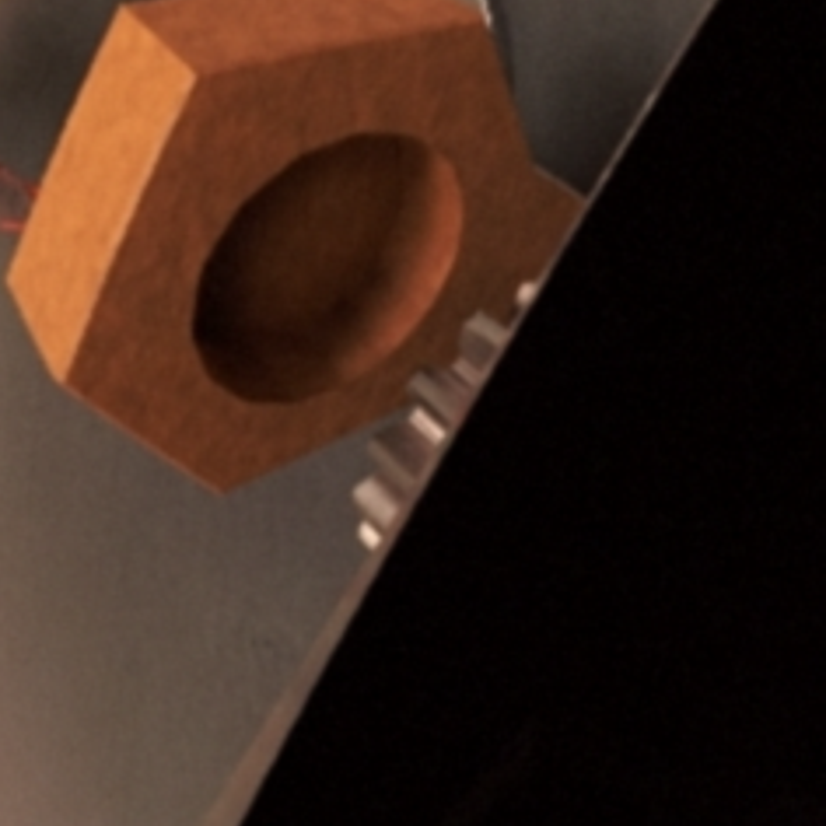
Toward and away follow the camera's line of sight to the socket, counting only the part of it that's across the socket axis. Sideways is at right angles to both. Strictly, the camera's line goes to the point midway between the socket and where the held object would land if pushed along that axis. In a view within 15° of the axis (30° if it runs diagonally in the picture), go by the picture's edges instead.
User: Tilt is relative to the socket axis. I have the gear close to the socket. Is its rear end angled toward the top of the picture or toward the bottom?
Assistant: Top

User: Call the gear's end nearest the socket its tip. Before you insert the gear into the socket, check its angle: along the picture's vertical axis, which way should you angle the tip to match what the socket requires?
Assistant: Up

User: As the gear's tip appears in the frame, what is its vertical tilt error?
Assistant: Tip tilted down

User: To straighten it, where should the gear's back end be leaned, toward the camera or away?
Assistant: It should be leaned toward the camera.

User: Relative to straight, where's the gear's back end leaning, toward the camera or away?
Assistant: It's leaning away from the camera.

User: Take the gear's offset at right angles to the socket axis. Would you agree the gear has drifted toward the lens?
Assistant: No
